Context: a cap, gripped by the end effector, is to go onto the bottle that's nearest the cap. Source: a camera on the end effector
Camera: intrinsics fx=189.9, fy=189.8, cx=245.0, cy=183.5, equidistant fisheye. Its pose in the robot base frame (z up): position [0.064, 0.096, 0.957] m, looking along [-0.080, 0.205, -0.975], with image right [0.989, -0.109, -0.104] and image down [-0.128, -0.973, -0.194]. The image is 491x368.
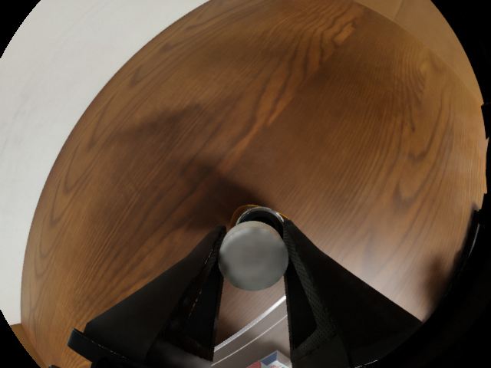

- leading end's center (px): (252, 251)
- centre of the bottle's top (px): (259, 234)
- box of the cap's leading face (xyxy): [221, 220, 283, 279]
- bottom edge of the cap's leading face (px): (252, 279)
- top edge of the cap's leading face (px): (252, 220)
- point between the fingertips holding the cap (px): (253, 231)
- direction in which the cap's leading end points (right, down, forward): [0.01, 0.04, 1.00]
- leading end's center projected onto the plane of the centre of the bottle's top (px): (253, 250)
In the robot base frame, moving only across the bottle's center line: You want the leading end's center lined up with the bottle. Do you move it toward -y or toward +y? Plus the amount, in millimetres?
+y, 7.9 mm
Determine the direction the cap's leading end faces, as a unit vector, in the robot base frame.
[-0.08, 0.17, -0.98]
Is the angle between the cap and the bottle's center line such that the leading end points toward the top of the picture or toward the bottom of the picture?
up
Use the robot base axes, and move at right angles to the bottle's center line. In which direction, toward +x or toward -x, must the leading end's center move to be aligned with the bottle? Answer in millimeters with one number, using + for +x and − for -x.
4.2
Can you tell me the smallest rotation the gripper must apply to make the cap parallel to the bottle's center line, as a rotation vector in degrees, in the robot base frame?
[-10, -5, 0]
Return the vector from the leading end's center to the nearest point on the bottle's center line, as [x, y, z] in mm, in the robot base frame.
[4.2, 7.9, 0.0]
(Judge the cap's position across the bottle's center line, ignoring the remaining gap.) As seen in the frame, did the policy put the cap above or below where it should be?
Below
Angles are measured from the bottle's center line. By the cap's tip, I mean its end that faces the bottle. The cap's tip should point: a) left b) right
b
